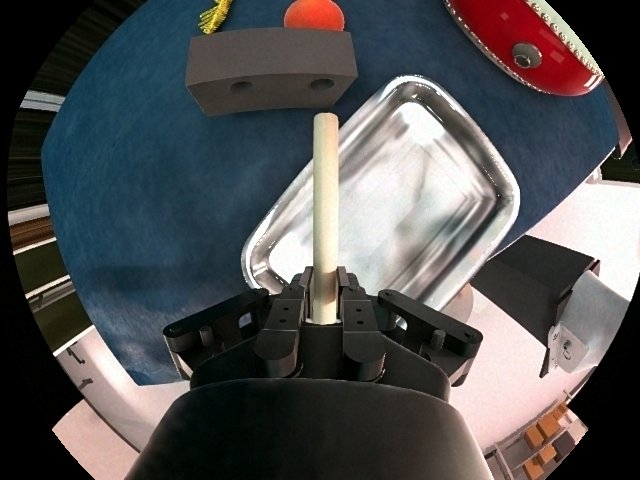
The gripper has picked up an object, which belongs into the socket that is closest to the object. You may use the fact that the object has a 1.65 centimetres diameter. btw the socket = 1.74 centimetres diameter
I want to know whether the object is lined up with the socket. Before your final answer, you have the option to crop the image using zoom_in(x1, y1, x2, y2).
zoom_in(250, 40, 400, 190)
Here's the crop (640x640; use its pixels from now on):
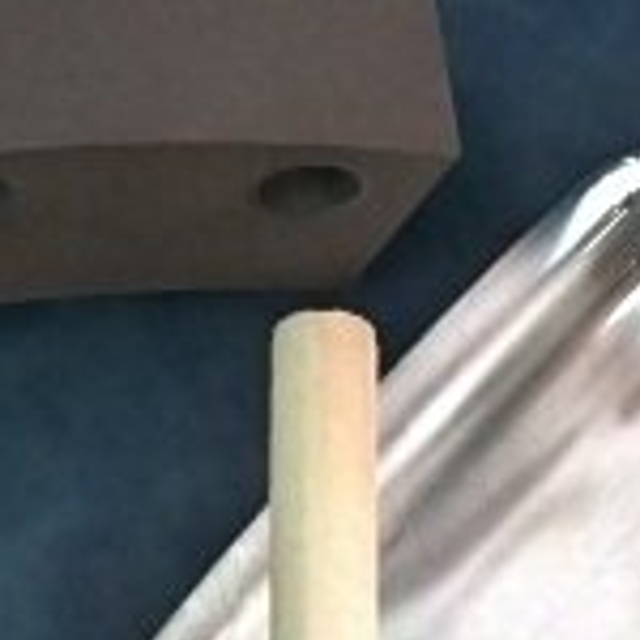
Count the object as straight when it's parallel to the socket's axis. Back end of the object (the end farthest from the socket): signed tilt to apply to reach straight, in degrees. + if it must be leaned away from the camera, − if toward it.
3°
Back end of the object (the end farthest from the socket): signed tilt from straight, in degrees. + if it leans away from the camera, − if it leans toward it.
-3°
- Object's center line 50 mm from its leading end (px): (323, 621)
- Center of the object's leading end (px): (323, 320)
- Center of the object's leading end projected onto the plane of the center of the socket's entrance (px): (310, 194)
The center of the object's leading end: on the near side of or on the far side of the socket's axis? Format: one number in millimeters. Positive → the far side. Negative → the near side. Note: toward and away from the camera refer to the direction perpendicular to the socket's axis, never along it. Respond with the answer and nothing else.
1.9
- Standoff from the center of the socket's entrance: 23.8 mm
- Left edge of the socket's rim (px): (255, 195)
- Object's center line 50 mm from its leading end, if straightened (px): (351, 621)
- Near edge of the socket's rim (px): (306, 166)
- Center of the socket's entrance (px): (309, 189)
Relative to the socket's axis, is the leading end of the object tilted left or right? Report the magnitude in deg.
Right, 5 deg
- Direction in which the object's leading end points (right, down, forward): [0.01, -0.99, -0.16]
